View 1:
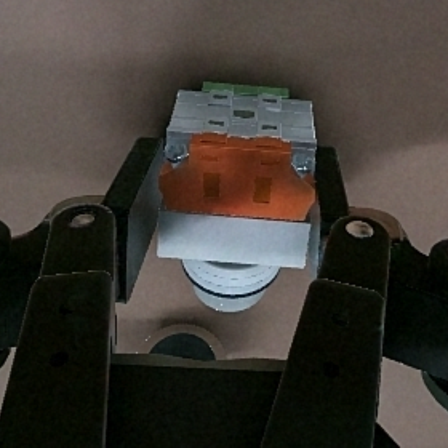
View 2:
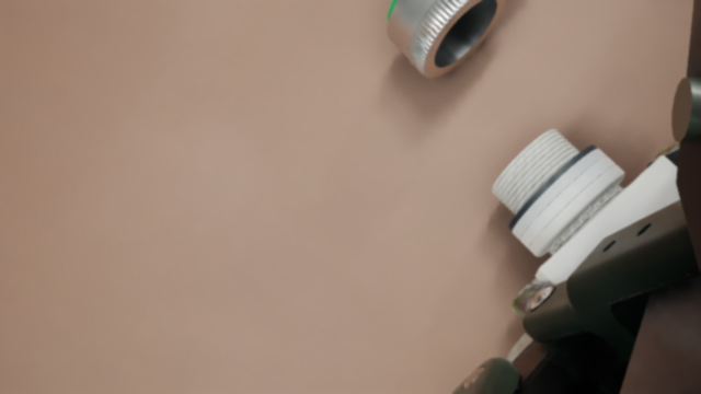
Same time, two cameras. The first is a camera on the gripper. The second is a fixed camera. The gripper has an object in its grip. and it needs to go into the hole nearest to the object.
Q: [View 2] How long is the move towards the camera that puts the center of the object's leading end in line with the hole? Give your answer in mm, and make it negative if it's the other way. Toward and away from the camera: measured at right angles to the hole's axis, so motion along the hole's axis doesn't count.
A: -1
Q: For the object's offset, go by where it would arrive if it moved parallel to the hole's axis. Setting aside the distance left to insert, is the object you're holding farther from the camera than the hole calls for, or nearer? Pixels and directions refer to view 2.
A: Nearer
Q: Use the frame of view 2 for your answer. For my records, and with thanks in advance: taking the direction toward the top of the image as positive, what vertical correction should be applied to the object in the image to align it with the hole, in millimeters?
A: +13 mm
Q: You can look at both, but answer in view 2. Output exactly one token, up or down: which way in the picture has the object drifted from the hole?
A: down
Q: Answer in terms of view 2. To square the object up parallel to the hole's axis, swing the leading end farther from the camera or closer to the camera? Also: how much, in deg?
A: 0°
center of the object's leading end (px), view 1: (229, 280)
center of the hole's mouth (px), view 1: (180, 366)
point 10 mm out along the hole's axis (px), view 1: (181, 342)
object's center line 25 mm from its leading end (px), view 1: (235, 209)
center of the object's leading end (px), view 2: (523, 161)
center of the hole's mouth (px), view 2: (465, 33)
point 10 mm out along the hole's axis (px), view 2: (494, 59)
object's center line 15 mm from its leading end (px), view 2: (569, 205)
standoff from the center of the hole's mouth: 32 mm
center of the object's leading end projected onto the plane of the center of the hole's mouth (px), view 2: (428, 72)
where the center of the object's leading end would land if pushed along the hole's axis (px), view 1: (223, 360)
